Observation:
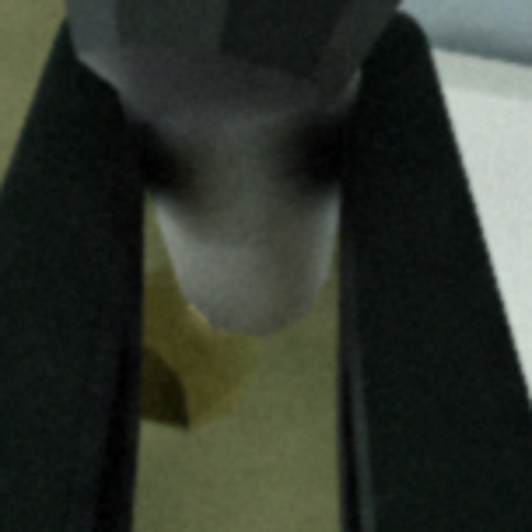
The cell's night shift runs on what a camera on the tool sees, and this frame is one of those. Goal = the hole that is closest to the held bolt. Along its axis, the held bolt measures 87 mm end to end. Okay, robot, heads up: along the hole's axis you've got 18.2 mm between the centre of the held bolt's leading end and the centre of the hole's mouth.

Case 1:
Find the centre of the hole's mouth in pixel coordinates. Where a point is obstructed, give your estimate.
(179, 345)

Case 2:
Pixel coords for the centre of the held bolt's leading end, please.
(252, 260)

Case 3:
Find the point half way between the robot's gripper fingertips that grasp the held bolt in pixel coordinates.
(243, 50)

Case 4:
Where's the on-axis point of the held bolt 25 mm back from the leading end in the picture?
(246, 201)

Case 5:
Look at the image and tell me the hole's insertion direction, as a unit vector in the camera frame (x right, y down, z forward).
[-0.13, 0.33, 0.93]

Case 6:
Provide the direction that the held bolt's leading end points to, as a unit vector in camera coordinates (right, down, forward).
[0.10, 0.25, 0.96]

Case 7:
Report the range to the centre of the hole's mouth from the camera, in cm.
18.2 cm

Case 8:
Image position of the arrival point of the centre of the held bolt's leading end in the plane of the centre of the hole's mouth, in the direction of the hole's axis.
(202, 312)

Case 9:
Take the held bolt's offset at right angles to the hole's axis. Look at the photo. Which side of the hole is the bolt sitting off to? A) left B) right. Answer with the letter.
B

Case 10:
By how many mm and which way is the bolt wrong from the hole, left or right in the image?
1.9 mm right

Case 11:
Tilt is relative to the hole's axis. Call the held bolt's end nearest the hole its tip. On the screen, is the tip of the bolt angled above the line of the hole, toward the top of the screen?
Yes

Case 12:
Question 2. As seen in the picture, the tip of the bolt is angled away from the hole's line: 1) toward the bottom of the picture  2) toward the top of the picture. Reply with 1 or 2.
2

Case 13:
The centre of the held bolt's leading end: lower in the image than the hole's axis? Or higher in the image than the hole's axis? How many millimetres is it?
2.7 mm higher
